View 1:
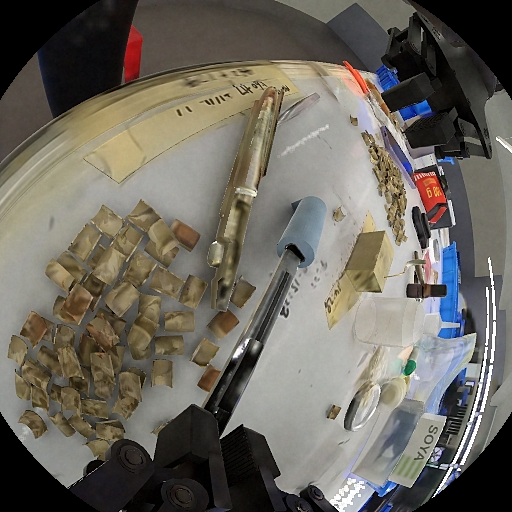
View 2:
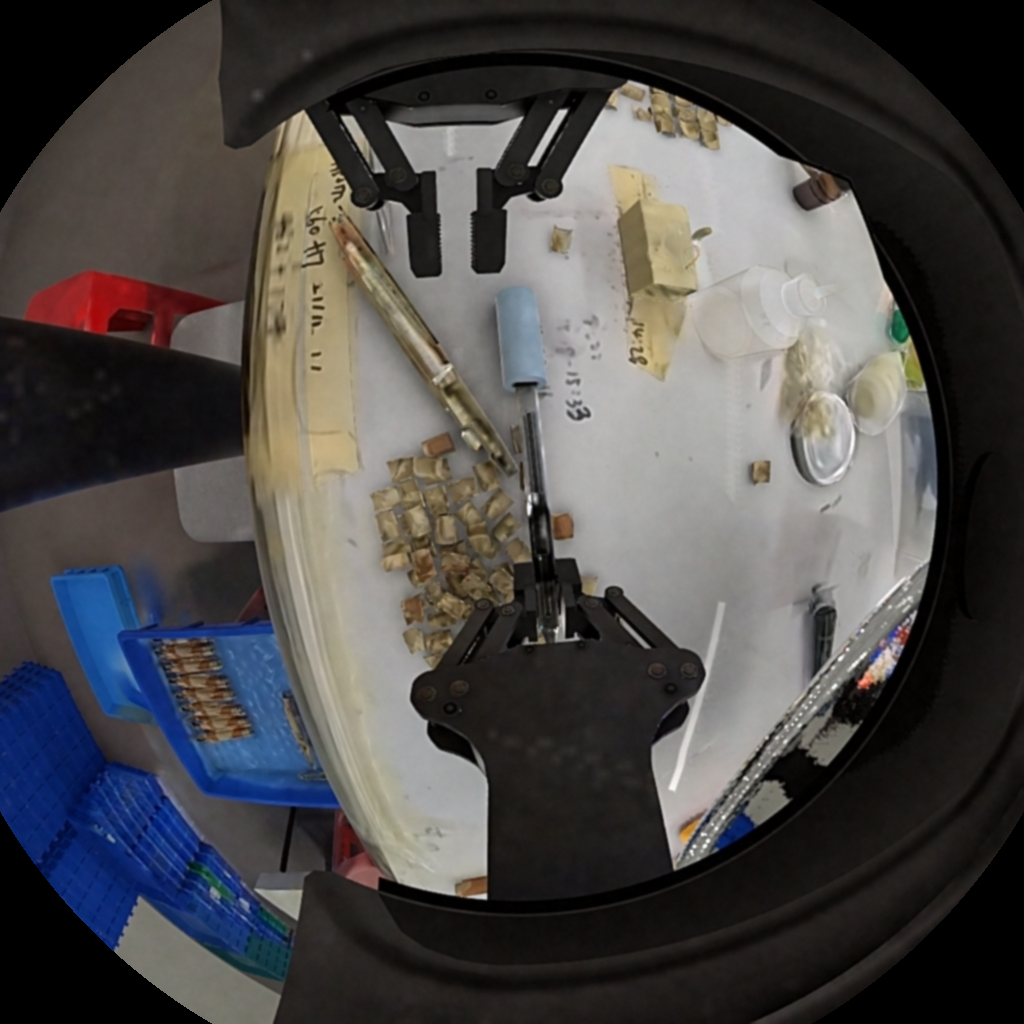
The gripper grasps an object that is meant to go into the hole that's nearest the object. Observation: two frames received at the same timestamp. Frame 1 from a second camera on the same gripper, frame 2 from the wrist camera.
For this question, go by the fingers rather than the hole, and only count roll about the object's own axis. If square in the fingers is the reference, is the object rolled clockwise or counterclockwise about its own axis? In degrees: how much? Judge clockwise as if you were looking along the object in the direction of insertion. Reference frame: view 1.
Counterclockwise, 3°
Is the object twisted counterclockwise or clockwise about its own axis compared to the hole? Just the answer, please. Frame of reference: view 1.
Counterclockwise
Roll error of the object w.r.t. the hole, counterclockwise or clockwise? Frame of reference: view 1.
Counterclockwise
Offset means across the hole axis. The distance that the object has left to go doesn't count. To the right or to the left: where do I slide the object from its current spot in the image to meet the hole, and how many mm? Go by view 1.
To the right, 1 mm
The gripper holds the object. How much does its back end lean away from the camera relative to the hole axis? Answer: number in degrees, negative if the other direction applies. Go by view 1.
1
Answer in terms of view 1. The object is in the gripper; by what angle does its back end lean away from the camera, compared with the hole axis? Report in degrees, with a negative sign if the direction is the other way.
1
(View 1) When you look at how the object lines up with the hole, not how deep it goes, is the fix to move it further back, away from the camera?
No
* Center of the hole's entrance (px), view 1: [295, 253]
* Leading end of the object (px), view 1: [292, 256]
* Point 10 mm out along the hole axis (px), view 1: [289, 266]
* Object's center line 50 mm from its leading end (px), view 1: [252, 343]
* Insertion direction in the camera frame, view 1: [0.39, -0.62, 0.68]
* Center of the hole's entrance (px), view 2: [525, 384]
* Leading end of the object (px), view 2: [526, 388]
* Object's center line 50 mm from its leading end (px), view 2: [537, 493]
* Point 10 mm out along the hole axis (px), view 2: [527, 404]
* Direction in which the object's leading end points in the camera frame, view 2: [-0.09, -0.99, 0.08]
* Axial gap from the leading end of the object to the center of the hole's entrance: 0.1 cm
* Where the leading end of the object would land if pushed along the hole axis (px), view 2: [525, 386]
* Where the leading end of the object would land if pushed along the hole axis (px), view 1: [292, 255]
